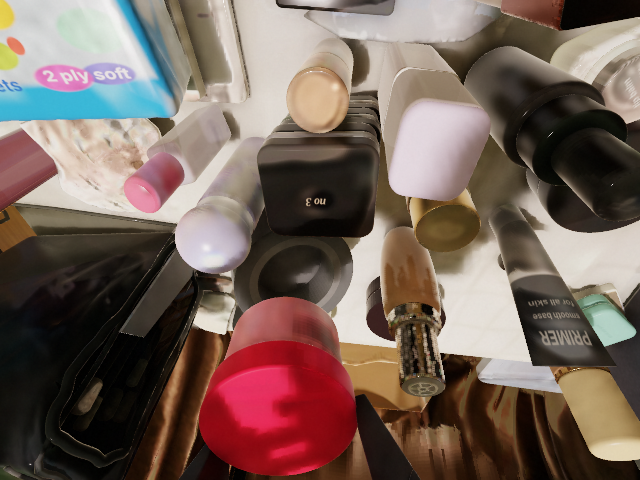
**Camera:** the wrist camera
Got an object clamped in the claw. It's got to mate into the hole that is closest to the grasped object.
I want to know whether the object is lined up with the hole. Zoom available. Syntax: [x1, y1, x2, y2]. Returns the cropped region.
[110, 150, 440, 480]
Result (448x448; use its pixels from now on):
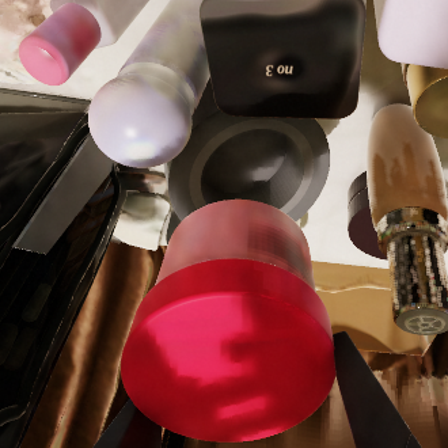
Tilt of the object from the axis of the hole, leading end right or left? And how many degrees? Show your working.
Leading end at (239, 257)
30 mm back along its center line: (233, 330)
If it were straight, that would be at (264, 329)
The difference has a component of 28.3 px left
At about 3.63 px/mm, that's 28.3 / 3.63 = 7.8 mm
Its tail end leans asin(7.8 / 30) = 15° that way, so its leading end points right
Answer: Right, 15°
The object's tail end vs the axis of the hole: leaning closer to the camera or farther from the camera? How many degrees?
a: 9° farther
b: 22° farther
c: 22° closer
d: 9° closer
d
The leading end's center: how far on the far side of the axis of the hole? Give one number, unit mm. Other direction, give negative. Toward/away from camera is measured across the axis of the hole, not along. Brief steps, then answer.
Leading end at (239, 257), hole at (254, 177)
Gap along the axis ≈ 61.4 mm
Pushed straight in, it lands at (207, 167)
Its miss has a component of 28.5 px closer to the camera
Scale that way ≈ 1.71 px/mm
Offset = 28.5 / 1.71 = 16.7 mm
Answer: -16.7
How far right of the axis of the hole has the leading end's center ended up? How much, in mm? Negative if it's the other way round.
-18.7
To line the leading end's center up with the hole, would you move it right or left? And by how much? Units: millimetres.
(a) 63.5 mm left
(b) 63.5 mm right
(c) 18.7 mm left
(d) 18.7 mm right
d
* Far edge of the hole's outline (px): (269, 215)
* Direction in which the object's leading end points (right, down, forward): [-0.05, -0.39, 0.92]
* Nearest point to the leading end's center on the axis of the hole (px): (299, 264)
